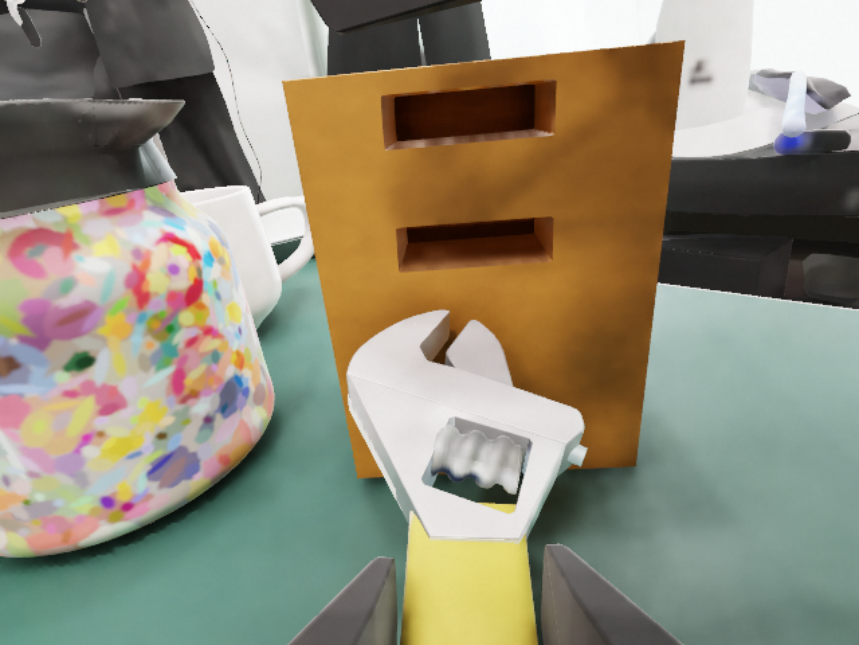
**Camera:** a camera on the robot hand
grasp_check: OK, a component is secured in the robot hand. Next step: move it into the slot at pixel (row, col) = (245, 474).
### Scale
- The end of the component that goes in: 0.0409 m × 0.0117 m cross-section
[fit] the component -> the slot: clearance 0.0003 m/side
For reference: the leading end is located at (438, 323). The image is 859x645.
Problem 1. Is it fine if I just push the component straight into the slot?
Not yet. Swing the component's back end 13° toward the camera, pivoting on its leading end. Turn it 6° counterclockwise, as seen from its back end. Shift the component 1.04 cm right and 2.02 cm toward the camera. Then slide it straight in.
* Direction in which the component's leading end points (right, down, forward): [0.04, -0.61, 0.79]
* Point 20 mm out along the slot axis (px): (478, 269)
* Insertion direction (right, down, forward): [0.04, -0.42, 0.91]
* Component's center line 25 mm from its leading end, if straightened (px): (436, 368)
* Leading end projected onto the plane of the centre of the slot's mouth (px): (438, 316)
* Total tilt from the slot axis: 13°
